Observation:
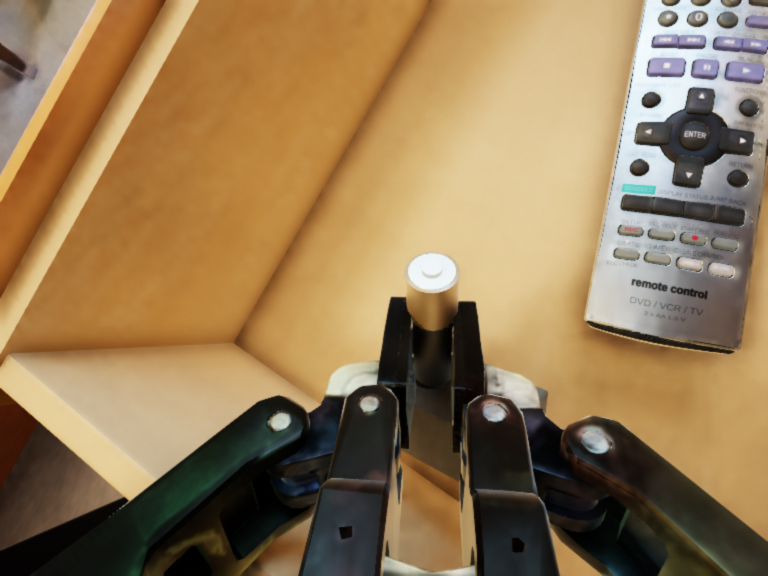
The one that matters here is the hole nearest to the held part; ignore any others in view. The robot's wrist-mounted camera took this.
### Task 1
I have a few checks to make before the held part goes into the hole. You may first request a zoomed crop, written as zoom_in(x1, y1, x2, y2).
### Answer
zoom_in(340, 160, 590, 410)
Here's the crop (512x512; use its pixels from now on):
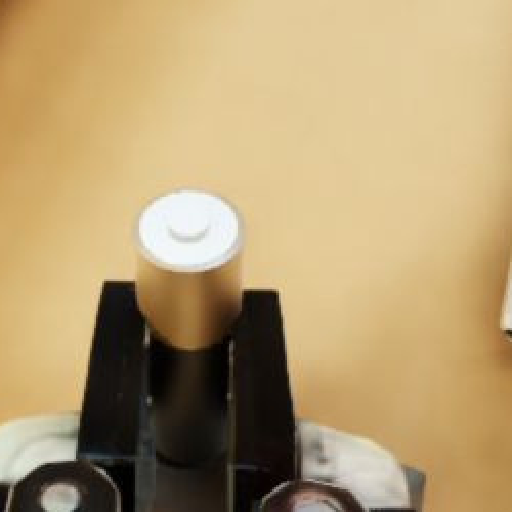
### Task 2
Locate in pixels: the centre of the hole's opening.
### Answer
(189, 438)
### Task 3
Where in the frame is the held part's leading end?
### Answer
(190, 425)
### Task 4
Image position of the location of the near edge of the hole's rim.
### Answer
(189, 469)
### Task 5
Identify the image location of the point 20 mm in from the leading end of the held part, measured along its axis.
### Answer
(189, 354)
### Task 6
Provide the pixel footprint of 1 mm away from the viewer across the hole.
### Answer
3.8
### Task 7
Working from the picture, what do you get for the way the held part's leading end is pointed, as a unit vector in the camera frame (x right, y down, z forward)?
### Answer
[0.08, 0.64, 0.76]
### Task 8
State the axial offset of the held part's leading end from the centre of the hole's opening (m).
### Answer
0.0029
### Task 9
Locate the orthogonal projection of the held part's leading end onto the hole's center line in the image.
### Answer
(188, 424)
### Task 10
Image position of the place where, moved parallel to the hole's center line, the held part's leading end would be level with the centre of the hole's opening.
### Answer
(191, 439)
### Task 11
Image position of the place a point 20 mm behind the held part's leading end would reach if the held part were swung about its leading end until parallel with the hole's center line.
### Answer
(187, 318)
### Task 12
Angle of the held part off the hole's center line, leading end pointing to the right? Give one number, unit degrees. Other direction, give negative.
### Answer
0
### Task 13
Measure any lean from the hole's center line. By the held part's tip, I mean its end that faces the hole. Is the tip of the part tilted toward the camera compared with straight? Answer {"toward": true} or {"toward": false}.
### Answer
{"toward": false}
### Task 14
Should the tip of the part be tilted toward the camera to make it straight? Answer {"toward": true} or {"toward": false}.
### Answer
{"toward": true}
